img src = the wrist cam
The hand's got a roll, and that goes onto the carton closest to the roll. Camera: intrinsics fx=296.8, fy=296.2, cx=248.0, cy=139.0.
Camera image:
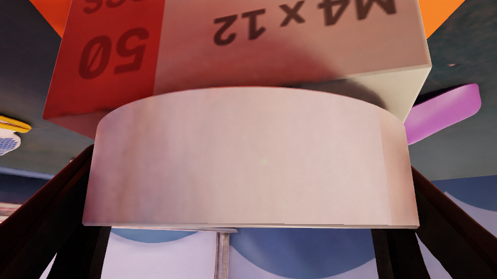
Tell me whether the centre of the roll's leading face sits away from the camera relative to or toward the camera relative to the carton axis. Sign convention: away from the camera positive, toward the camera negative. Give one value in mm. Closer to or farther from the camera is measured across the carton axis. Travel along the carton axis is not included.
-2
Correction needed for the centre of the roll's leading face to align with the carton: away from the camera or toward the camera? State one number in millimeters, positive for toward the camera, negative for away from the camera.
-2
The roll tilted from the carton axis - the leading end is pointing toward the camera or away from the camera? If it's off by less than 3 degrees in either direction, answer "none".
none
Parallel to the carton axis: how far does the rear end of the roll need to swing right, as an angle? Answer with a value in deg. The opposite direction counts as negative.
0
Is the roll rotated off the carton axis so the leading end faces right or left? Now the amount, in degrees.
0 degrees
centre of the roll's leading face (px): (250, 147)
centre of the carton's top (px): (233, 132)
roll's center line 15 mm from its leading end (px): (250, 195)
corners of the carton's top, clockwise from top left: (37, 119), (436, 66), (395, 144), (145, 161)
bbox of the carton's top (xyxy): [37, 66, 436, 161]
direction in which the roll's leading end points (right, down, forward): [0.01, -0.96, 0.28]
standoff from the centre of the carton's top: 6 mm
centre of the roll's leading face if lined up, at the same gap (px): (232, 149)
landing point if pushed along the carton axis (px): (250, 130)
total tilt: 2 degrees
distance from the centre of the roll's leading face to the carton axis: 6 mm
